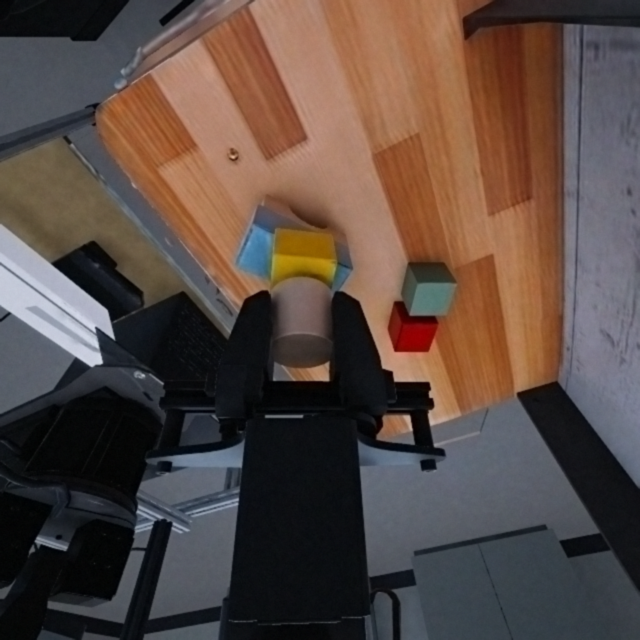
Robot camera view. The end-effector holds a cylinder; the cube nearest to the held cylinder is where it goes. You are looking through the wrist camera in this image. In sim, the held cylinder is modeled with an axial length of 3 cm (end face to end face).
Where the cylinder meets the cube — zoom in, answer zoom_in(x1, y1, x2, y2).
zoom_in(230, 240, 400, 410)
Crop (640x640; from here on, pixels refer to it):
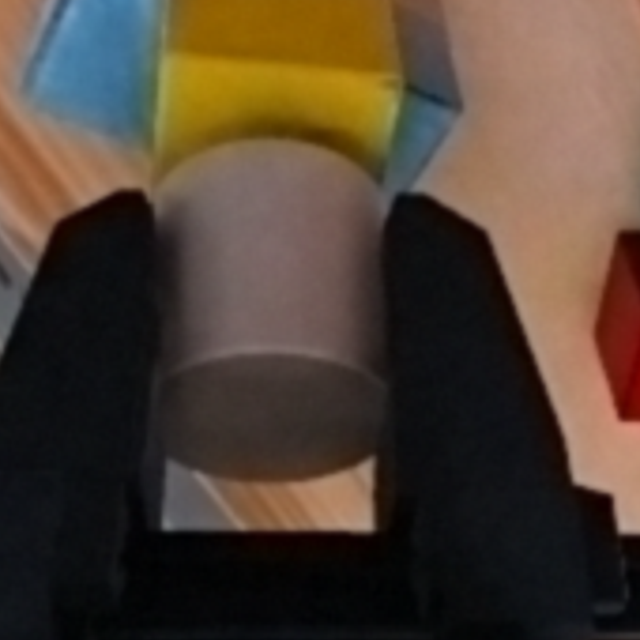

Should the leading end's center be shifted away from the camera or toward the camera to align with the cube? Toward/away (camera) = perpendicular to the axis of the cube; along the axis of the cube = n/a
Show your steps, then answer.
Leading end at (268, 213), cube at (270, 168)
Gap along the axis ≈ 5.4 mm
Pushed straight on, it lands at (268, 189)
Its miss has a component of 20.7 px away from the camera
Scale that way ≈ 6.56 px/mm
Offset = 20.7 / 6.56 = 3.2 mm
Answer: Toward

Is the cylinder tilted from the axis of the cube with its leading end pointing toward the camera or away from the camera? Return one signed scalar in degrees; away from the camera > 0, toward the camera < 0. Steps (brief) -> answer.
If it were straight, the cylinder would be seen about 36° from end-on
It's seen about 50° from end-on
Its tail end leans 50 - 36 = 14° away from the camera, so its leading end points toward the camera
Answer: -14

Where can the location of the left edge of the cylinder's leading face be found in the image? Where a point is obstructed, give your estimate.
(150, 213)

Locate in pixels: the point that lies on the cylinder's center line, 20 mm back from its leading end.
(267, 346)

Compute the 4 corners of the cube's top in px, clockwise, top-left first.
(159, 55), (406, 82), (368, 266), (146, 247)

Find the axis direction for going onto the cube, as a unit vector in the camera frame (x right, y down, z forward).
[-0.05, -0.64, 0.77]

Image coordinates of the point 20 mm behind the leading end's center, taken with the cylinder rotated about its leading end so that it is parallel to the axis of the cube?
(270, 317)

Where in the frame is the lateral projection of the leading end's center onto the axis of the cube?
(271, 192)
